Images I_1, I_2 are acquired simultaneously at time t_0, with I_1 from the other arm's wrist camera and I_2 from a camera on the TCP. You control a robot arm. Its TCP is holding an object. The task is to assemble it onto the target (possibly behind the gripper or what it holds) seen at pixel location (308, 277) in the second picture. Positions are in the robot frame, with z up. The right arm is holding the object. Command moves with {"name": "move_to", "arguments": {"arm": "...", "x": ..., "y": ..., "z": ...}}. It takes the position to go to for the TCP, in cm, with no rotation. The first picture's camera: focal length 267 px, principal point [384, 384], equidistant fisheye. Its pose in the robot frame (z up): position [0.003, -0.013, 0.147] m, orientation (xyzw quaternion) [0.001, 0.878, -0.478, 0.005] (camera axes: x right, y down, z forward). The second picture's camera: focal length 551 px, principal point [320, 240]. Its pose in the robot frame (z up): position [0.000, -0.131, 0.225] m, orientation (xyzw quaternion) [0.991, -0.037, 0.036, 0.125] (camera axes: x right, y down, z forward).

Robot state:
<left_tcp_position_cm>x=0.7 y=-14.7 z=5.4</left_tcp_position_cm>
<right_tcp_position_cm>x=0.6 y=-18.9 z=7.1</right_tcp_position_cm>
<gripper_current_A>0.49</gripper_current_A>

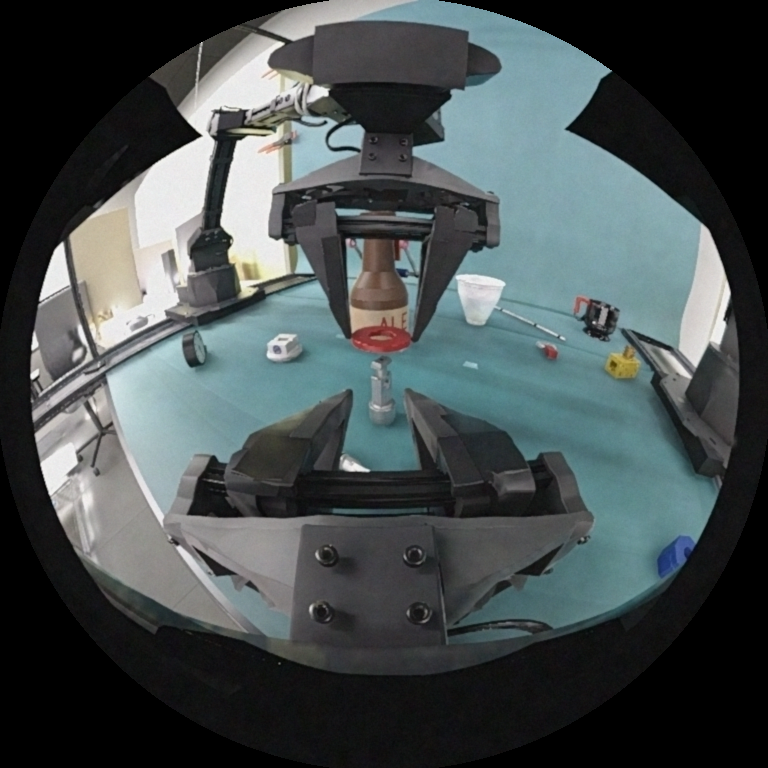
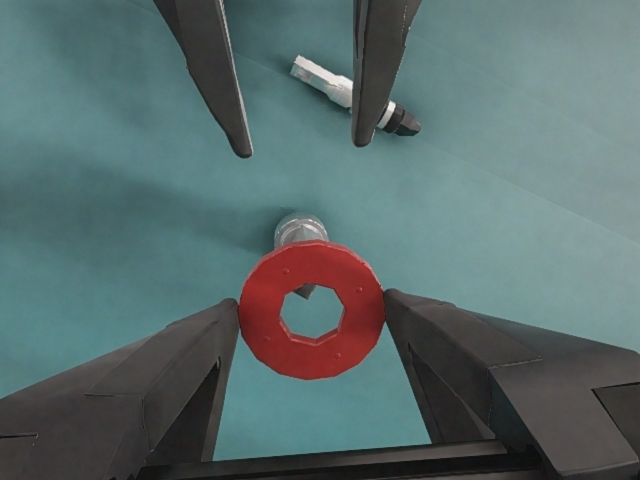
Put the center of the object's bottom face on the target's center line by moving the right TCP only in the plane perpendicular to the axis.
{"name": "move_to", "arguments": {"arm": "right", "x": 0.6, "y": -18.3, "z": 7.1}}
